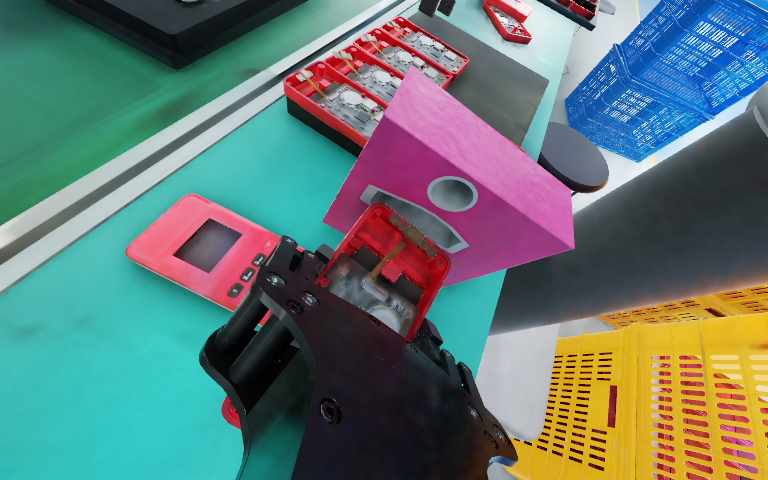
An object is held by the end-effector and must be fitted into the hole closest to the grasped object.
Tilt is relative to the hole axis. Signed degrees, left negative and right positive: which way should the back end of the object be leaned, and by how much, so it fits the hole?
+13°
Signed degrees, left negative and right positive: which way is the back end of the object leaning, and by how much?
-13°
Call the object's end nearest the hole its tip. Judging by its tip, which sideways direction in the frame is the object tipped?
Right
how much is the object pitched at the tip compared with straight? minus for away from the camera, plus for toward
+6°
